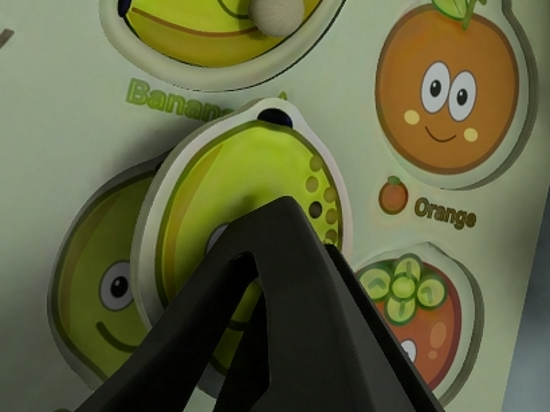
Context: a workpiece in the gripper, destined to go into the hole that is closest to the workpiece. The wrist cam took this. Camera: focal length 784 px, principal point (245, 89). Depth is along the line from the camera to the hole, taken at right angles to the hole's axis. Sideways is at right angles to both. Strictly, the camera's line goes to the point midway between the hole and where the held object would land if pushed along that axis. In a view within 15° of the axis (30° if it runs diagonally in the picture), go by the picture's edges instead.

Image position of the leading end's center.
(245, 245)
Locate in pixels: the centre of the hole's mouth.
(163, 279)
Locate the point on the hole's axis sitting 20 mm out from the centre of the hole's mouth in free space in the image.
(204, 307)
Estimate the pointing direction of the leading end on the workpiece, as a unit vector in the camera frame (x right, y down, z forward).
[-0.55, 0.02, 0.84]
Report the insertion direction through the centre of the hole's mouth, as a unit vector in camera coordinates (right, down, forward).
[-0.49, -0.06, 0.87]
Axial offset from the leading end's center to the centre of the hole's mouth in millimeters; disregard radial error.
22 mm
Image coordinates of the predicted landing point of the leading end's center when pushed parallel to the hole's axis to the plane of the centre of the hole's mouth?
(197, 223)
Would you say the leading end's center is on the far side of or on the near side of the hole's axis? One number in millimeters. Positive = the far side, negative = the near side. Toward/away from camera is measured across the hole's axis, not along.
0
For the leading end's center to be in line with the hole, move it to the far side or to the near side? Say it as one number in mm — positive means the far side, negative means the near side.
0
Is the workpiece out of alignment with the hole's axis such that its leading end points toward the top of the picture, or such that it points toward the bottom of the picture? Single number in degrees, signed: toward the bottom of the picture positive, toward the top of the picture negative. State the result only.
5.6
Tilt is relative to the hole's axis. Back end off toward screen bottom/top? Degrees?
Toward screen top, 5.6°
